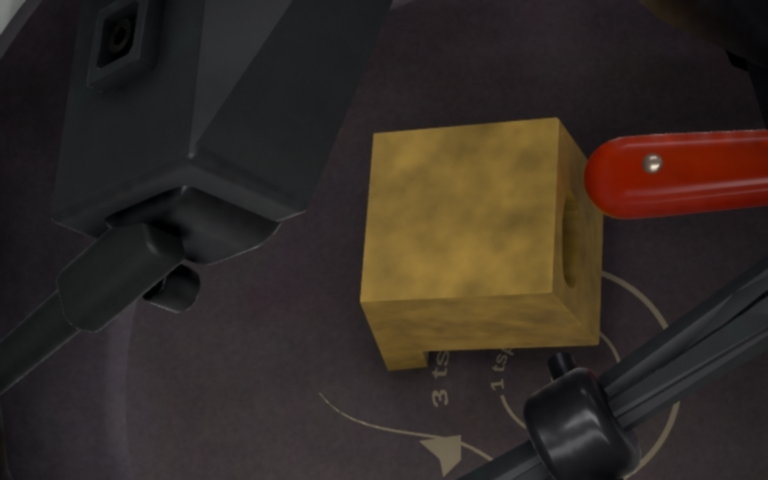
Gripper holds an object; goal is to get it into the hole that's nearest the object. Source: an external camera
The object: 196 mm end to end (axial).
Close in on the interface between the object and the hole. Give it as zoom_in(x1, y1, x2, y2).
zoom_in(438, 0, 768, 330)
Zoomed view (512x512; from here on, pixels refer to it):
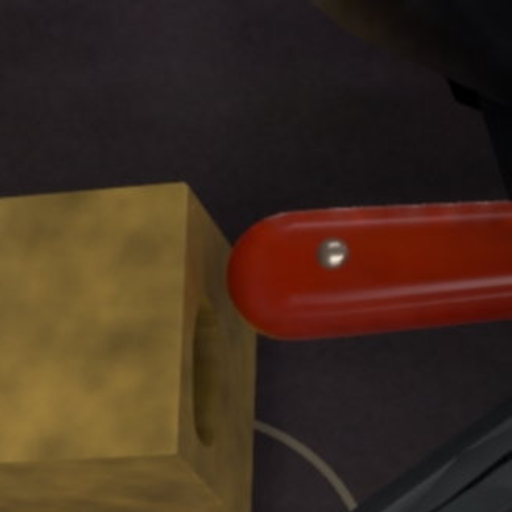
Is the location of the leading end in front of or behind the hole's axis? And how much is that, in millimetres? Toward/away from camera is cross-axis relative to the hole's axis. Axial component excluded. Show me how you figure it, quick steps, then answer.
Leading end at x=227, y=280, hole at x=205, y=370
Gap along the axis ≈ 2.7 mm
Pushed straight in, it lands at x=209, y=282
Its miss has a component of 10.1 px away from the viewer
Scale that way ≈ 1.78 px/mm
Offset = 10.1 / 1.78 = 5.7 mm
=> 5.7 mm behind
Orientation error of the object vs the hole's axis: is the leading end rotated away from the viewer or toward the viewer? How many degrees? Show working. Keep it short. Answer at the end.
Leading end at x=227, y=280
30 mm back along its center line: x=428, y=265
If it were straight, that would be at x=427, y=266
The difference has a component of 1.4 px away from the viewer
At about 1.28 px/mm, that's 1.4 / 1.28 = 1.1 mm
Its tail end leans asin(1.1 / 30) = 2° that way, so its leading end points toward the viewer
=> 2° toward
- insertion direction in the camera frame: [-0.93, 0.06, 0.37]
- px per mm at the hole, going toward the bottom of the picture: 6.7
